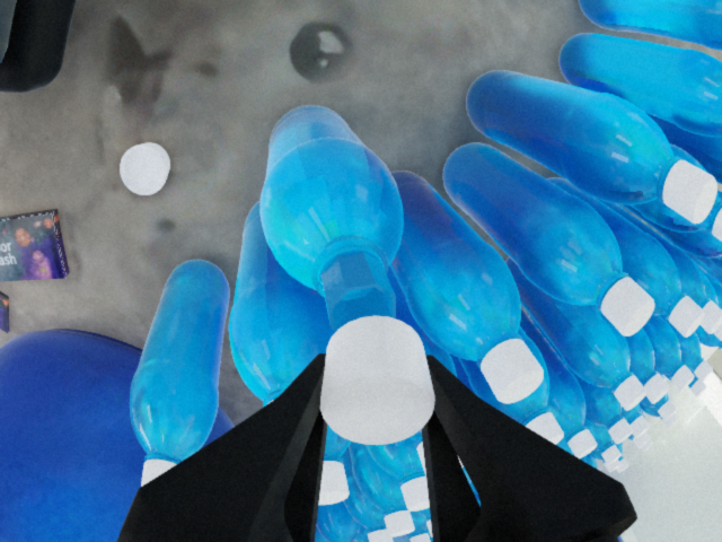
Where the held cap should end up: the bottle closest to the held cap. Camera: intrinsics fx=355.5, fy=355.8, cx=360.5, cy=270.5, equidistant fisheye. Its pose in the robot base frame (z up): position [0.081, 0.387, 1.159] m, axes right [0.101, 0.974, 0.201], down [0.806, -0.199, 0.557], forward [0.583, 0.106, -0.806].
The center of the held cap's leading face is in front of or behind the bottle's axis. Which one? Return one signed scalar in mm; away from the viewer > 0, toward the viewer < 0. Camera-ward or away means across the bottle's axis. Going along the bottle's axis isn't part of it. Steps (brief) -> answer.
Leading end at (375, 356), bottle at (363, 312)
Gap along the axis ≈ 18.4 mm
Pushed straight on, it lands at (363, 317)
Its miss has a component of 4.8 px away from the viewer
Scale that way ≈ 2.09 px/mm
Offset = 4.8 / 2.09 = 2.3 mm
Answer: 2.3

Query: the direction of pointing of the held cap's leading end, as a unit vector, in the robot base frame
[0.17, 0.18, -0.97]

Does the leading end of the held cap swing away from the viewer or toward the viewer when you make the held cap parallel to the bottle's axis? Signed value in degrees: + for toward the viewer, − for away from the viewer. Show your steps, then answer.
If it were straight, the held cap would be seen about 50° from end-on
It's seen about 40° from end-on
Its rear end leans 50 - 40 = 10° toward the viewer, so its leading end points away from the viewer
Answer: 10

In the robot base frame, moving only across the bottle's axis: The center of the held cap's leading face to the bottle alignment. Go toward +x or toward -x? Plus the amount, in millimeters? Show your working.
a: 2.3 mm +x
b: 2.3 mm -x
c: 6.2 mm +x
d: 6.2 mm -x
Move to the right ≈ 0.5 mm, along [-0.13, 0.99, 0.00]
Move away from the viewer ≈ -2.3 mm, along [0.99, 0.13, 0.00]
x: 0.5 × -0.13 + -2.3 × 0.99 = -2.3 mm
Answer: b

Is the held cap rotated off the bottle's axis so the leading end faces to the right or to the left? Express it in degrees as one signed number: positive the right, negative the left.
9

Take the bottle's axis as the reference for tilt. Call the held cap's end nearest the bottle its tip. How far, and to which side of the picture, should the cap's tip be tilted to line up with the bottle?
9° to the left

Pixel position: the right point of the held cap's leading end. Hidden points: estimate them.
(423, 345)

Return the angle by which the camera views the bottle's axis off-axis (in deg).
43

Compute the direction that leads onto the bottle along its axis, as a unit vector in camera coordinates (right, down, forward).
[-0.20, -0.56, 0.81]
